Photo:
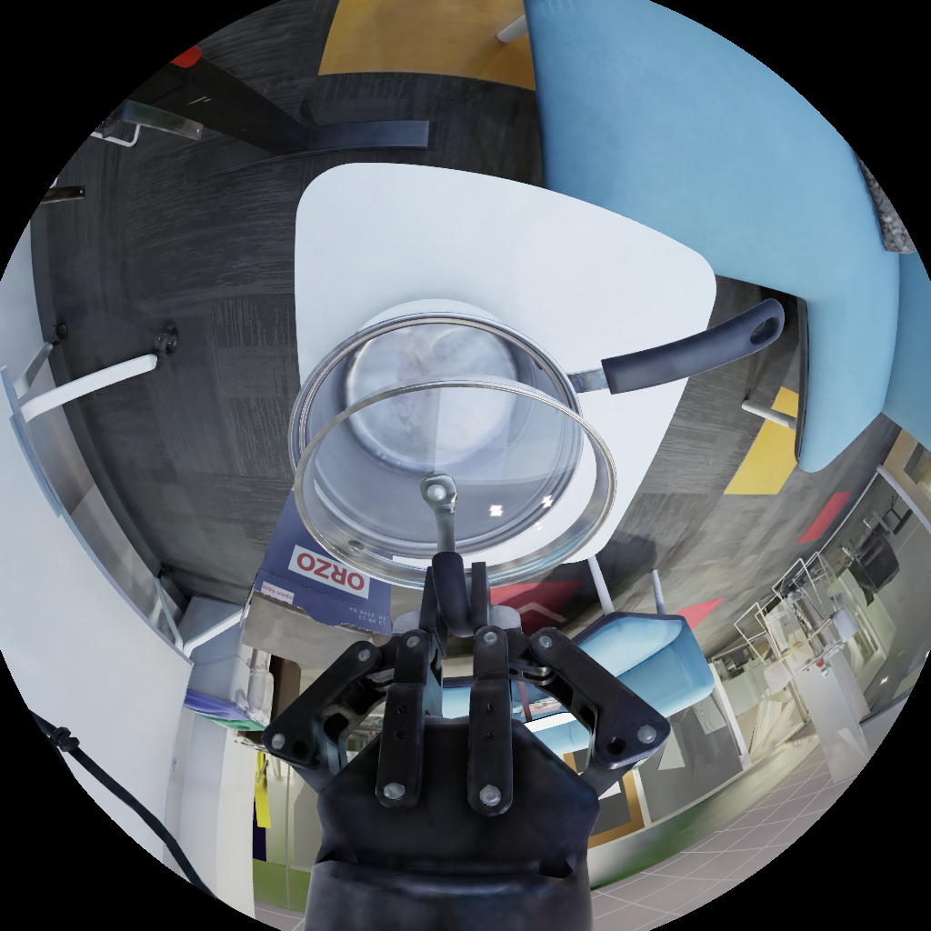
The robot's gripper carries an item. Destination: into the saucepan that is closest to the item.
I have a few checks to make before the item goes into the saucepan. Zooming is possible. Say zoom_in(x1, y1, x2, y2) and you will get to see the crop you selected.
zoom_in(140, 140, 720, 720)
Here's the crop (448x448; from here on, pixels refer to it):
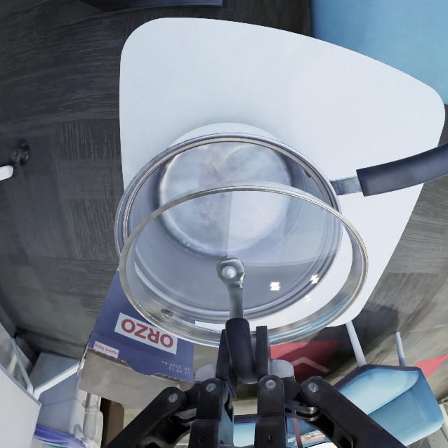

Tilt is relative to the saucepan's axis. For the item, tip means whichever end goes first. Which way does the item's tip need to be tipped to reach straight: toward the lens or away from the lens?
Away from the lens, by 7.3°.

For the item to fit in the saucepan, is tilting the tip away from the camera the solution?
Yes

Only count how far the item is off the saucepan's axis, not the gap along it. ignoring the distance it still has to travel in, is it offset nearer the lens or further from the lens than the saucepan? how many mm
further from the lens, 8.0 mm

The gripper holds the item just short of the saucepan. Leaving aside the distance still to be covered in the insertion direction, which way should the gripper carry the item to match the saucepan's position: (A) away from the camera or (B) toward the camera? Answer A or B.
B

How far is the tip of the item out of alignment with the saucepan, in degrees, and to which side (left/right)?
3.0 degrees, right

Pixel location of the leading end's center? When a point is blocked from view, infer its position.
(244, 279)

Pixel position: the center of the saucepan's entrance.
(229, 251)

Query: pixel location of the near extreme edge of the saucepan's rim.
(220, 135)

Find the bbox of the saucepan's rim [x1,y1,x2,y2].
[118, 137, 340, 322]

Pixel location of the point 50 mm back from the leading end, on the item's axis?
(246, 344)

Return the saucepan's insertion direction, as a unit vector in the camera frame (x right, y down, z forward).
[-0.09, -0.61, 0.79]

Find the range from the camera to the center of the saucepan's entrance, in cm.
19.9 cm

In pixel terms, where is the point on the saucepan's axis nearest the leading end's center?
(230, 272)

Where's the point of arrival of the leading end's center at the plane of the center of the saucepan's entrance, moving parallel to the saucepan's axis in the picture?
(241, 259)
